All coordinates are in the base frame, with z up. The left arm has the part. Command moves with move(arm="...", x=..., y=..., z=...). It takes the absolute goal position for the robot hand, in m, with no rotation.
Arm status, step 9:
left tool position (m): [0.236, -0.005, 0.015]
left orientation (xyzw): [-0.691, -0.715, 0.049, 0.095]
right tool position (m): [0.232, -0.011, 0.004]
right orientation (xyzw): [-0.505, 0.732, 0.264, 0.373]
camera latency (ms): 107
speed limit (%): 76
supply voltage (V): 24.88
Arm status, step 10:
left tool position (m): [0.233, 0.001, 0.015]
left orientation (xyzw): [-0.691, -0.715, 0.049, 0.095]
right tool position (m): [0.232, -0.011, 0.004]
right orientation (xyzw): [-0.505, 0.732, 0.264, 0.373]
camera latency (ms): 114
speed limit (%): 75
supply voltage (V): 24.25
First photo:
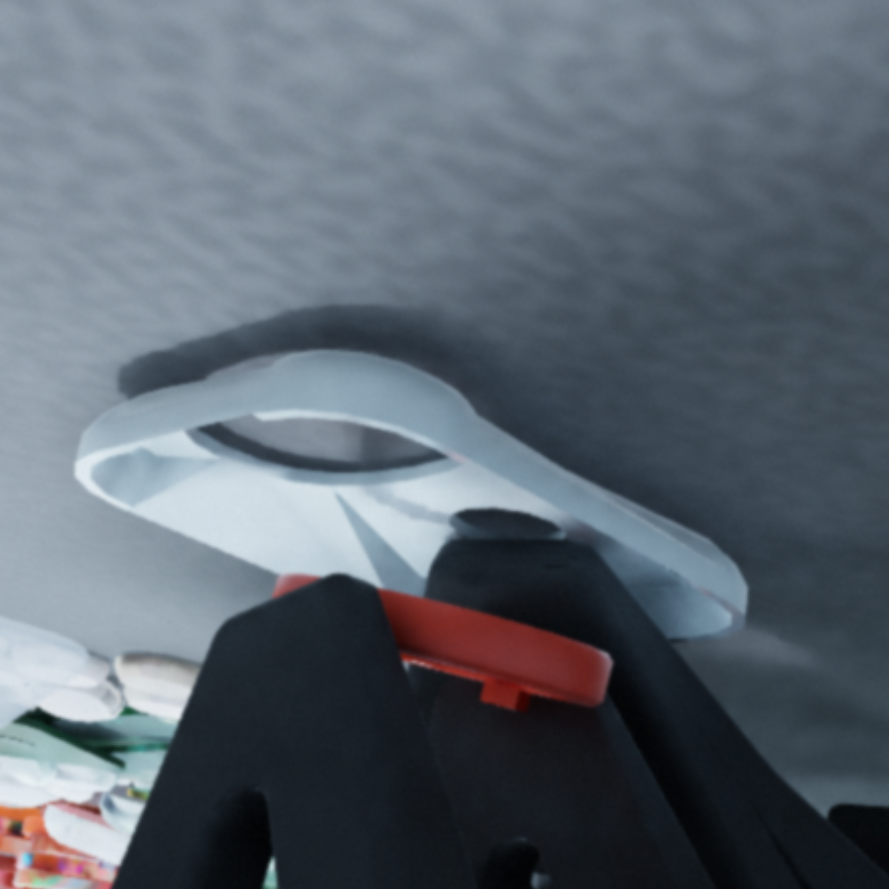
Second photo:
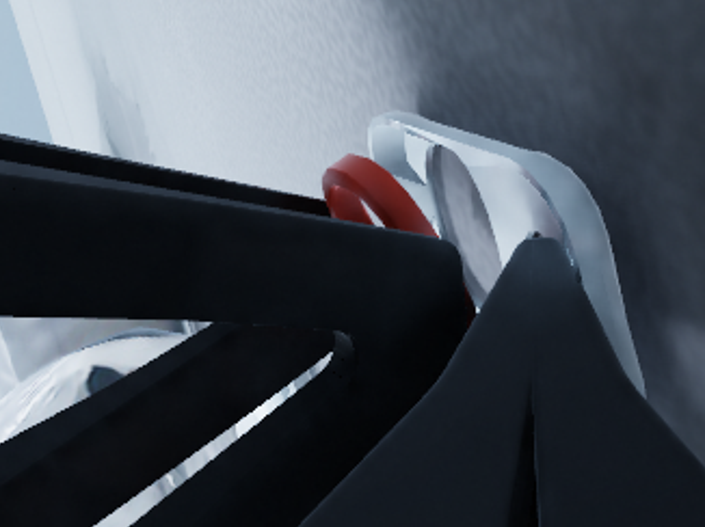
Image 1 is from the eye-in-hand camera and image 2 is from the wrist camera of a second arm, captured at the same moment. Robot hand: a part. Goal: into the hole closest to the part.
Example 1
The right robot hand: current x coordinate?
0.232 m

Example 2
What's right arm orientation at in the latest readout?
[-0.505, 0.732, 0.264, 0.373]

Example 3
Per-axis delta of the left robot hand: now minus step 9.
[-0.003, 0.006, 0.000]

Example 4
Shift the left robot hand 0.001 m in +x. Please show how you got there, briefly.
Now at [0.233, 0.001, 0.015]
Move by [0.001, 0.000, 0.000]
x: 0.233 + 0.001 = 0.234
y: 0.001 + 0.000 = 0.001
z: 0.015 + 0.000 = 0.015
Final answer: move(arm="left", x=0.234, y=0.001, z=0.015)

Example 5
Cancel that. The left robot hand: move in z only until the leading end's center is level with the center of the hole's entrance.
move(arm="left", x=0.233, y=0.001, z=0.009)
